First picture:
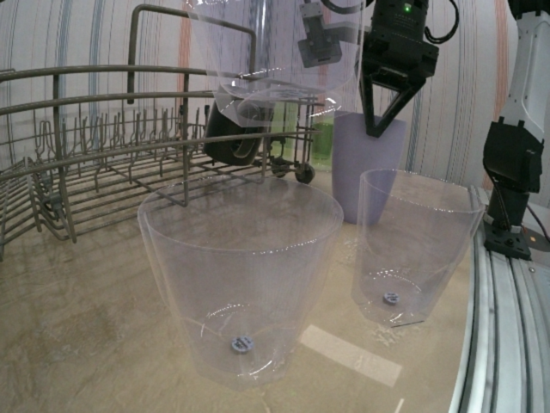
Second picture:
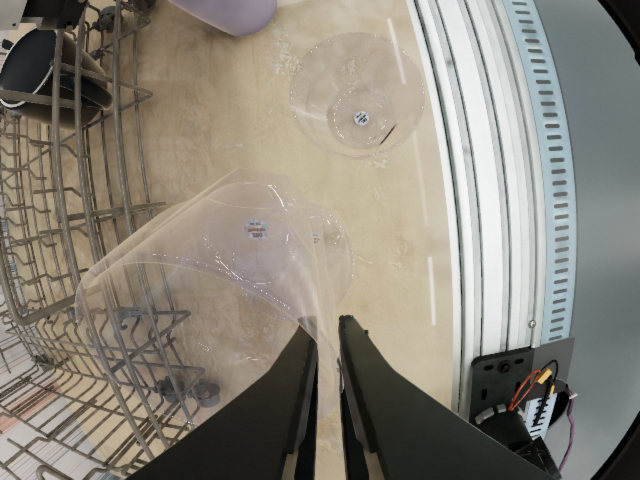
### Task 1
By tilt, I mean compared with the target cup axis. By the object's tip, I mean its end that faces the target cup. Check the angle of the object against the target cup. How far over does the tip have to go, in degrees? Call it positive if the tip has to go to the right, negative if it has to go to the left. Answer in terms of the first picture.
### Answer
-9.8°
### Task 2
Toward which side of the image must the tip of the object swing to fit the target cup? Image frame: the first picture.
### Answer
Left
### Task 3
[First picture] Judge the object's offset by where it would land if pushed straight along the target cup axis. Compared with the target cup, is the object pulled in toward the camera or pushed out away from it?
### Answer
Pushed out
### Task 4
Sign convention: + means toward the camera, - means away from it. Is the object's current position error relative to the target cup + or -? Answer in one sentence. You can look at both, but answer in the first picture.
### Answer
The error is -.
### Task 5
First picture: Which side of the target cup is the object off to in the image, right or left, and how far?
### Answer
Right, 19.2 mm
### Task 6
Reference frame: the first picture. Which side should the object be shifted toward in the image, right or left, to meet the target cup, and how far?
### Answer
Left, 19.2 mm
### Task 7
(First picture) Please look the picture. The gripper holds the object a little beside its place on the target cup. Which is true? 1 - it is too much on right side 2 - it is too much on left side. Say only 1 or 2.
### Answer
1
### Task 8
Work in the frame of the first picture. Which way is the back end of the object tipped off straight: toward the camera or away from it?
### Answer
The back end is tipped toward the camera.
